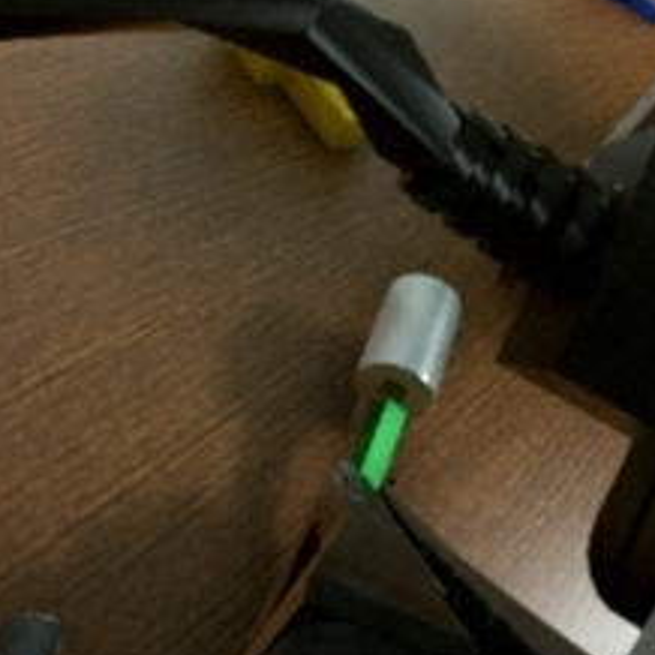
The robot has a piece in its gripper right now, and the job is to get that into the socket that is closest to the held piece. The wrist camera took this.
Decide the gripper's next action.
Tilt the piece's rear end 5° toward the camera, pivoting on its leading end. Twist it 17° counterclockwise, as seen from its rear end. Shift the piece 3 mm toward the camera. Then guide it straight in.
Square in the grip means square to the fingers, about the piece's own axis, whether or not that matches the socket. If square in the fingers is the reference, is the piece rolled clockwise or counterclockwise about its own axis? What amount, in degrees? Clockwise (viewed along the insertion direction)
Can't tell exactly from this view: probably between 51° clockwise and 9° clockwise. I'd look again from closer, or from another side.
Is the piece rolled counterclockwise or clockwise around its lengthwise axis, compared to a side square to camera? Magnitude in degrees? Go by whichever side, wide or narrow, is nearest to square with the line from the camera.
Can't tell exactly from this view: probably between 39° clockwise and 2° counterclockwise. A closer look or another angle would help.
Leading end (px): (391, 401)
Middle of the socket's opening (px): (393, 391)
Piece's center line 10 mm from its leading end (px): (377, 437)
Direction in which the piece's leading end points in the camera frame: [0.29, -0.74, 0.61]
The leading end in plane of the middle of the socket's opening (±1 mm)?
Yes
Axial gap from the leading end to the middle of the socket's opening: 0 mm
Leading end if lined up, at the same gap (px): (393, 392)
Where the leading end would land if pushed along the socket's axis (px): (391, 400)
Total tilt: 5°
